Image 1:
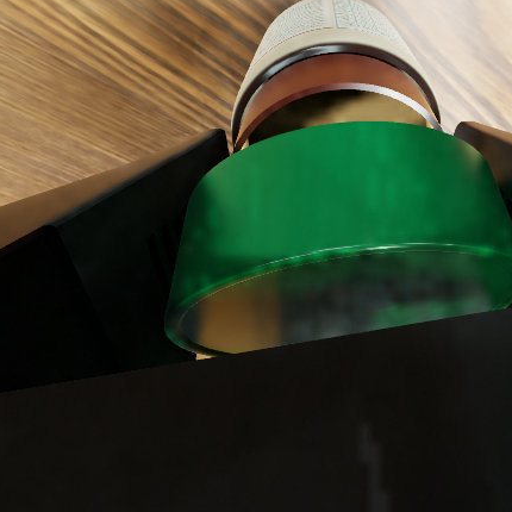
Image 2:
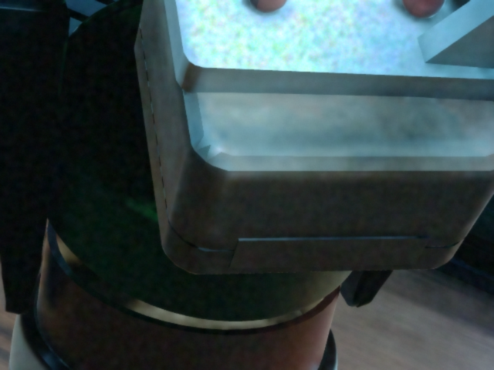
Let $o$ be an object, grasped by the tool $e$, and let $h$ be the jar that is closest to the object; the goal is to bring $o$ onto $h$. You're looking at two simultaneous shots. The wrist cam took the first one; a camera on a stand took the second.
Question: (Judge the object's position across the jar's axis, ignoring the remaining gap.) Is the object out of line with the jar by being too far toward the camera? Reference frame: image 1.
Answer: Yes
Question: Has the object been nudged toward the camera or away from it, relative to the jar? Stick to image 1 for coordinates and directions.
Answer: Toward it
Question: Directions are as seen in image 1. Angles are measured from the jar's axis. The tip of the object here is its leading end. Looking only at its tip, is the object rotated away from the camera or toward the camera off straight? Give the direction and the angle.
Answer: Toward the camera, 18°
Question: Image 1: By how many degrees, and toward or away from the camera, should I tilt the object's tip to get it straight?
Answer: 18 degrees, away from the camera.
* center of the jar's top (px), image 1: (343, 183)
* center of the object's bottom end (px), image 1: (346, 215)
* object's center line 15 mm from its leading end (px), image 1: (353, 287)
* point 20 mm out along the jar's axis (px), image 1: (350, 247)
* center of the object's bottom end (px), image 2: (205, 180)
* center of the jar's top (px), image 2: (197, 245)
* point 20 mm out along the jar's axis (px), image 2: (214, 157)
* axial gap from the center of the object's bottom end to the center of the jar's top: 0.0134 m
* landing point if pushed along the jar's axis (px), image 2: (193, 238)
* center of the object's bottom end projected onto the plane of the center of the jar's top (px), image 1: (342, 176)
